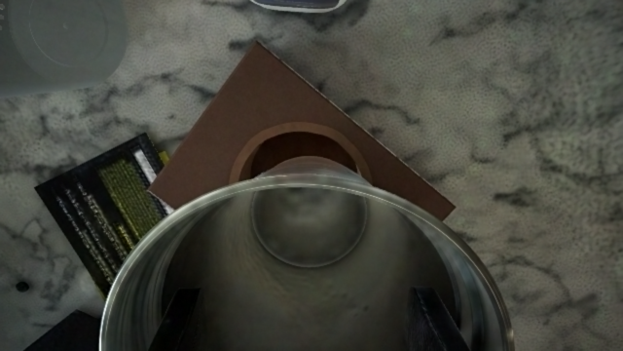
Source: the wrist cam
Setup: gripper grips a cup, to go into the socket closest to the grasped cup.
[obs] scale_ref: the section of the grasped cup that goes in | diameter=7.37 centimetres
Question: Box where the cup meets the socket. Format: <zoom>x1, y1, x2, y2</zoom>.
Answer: <zoom>190, 61, 480, 351</zoom>
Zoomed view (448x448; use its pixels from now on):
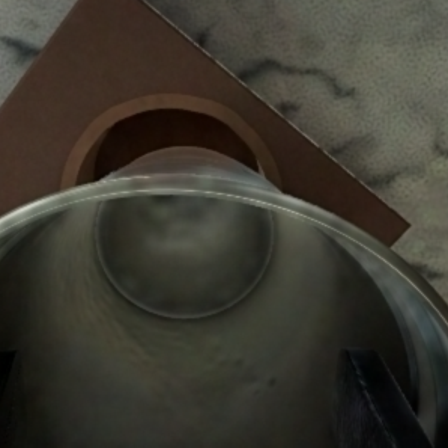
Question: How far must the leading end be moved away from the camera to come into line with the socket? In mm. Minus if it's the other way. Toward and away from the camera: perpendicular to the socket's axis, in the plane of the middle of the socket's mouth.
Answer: -5.5
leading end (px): (186, 232)
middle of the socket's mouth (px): (171, 205)
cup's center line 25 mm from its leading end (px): (185, 257)
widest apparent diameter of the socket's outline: 196 px
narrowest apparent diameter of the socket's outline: 186 px
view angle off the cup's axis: 19°
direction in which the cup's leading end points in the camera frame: [0.00, -0.22, 0.97]
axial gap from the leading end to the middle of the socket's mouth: 12.3 mm
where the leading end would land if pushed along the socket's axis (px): (187, 221)
